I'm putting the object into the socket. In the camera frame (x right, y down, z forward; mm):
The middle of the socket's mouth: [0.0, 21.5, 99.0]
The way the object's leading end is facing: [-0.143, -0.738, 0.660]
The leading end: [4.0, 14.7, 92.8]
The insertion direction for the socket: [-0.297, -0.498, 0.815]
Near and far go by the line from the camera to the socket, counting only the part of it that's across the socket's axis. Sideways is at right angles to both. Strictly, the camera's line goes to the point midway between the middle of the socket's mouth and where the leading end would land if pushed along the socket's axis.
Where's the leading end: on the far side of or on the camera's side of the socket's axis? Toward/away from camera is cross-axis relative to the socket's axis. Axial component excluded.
camera's side
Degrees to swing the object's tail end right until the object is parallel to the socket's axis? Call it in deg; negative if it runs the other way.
+13
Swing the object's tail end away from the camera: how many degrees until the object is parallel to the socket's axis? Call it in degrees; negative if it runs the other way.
-13
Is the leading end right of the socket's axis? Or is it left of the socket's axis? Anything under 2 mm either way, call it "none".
right
